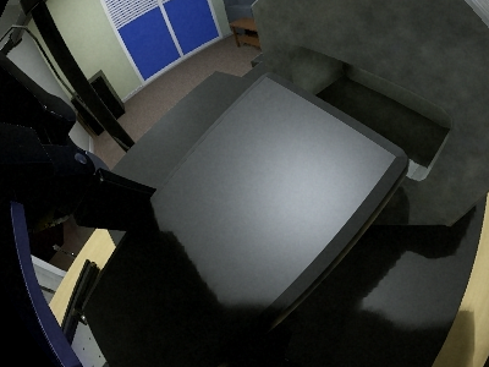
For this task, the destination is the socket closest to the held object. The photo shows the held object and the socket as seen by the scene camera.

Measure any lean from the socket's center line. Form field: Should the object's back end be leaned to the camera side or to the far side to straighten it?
The back end should be leaned 11° to the camera side.
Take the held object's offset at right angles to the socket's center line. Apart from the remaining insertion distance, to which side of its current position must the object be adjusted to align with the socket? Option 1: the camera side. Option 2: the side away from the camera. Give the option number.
1
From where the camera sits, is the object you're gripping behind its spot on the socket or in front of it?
Behind
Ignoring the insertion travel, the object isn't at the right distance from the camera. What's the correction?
Bring it closer to the camera.
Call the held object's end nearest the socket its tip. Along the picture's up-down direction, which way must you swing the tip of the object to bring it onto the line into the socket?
Downward
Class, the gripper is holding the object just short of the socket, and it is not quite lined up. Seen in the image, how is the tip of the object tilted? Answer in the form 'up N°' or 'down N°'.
up 7°
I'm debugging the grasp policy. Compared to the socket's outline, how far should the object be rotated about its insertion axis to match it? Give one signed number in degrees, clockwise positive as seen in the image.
-5°
